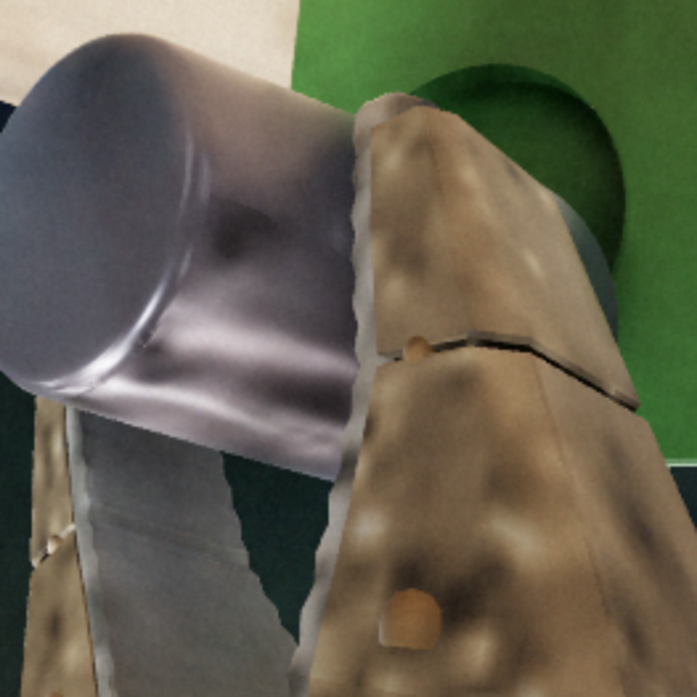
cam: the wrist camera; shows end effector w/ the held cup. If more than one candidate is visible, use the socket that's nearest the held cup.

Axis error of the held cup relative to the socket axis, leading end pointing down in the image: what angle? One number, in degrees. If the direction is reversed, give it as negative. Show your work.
Leading end at (453, 335)
50 mm back along its center line: (310, 291)
If it were straight, that would be at (309, 288)
The difference has a component of 1.5 px down in the image
At about 5.84 px/mm, that's 1.5 / 5.84 = 0.3 mm
Its back end leans asin(0.3 / 50) = 0° that way
Final answer: 0
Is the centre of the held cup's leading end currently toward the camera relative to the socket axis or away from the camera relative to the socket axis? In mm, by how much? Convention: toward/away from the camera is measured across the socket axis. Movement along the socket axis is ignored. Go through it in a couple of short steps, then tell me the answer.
Leading end at (453, 335), socket at (463, 220)
Gap along the axis ≈ 0.6 mm
Pushed straight in, it lands at (454, 336)
Its miss has a component of 38.9 px toward the camera
Scale that way ≈ 3.88 px/mm
Offset = 38.9 / 3.88 = 10.0 mm
Final answer: toward, 10.0 mm
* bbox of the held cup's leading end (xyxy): [315, 171, 619, 508]
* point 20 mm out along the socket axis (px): (416, 194)
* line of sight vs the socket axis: 33°
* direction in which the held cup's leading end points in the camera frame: [0.53, 0.32, 0.78]
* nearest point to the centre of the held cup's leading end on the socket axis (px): (461, 219)
